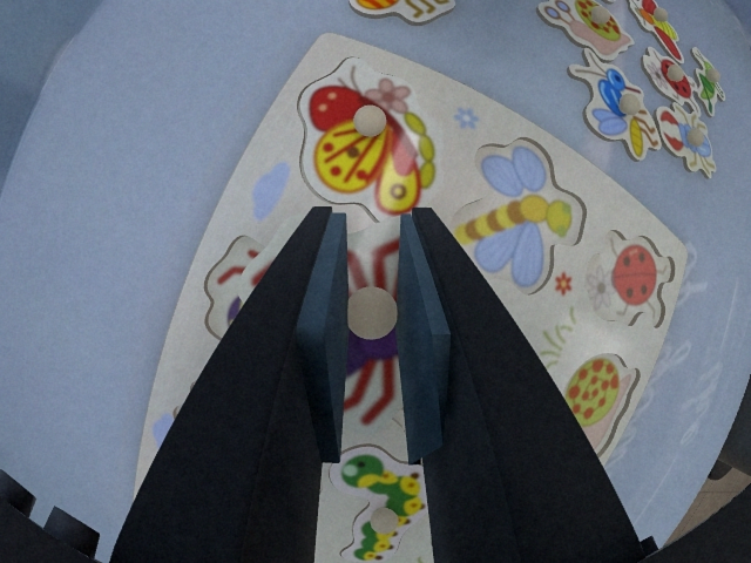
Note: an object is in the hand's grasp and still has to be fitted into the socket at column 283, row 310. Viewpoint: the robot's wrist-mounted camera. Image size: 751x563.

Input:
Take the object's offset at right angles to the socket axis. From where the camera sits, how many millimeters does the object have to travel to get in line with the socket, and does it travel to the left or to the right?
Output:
30 mm, to the left

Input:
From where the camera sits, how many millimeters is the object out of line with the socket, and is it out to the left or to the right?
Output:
30 mm, to the right

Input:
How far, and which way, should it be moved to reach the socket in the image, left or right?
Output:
30 mm left
